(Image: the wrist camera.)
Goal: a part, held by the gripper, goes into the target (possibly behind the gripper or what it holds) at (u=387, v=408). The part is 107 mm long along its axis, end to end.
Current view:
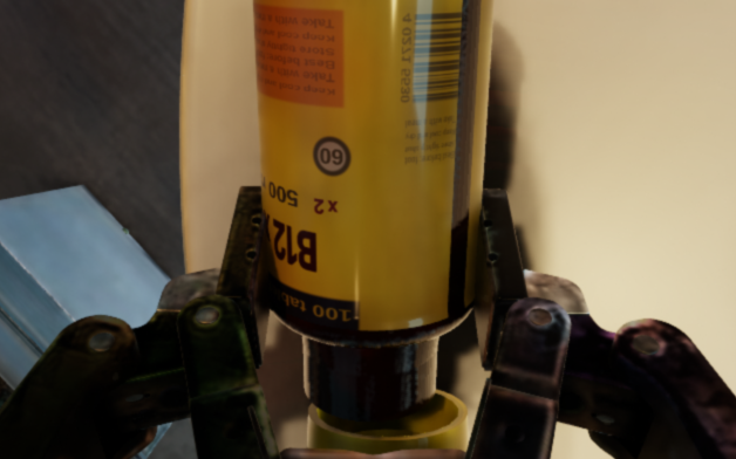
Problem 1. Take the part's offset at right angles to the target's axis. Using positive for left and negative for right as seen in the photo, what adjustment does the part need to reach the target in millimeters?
-4.4 mm
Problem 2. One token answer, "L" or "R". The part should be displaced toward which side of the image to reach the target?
R
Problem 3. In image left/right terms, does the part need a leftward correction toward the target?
No
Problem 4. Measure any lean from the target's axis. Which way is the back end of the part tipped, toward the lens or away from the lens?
Toward the lens
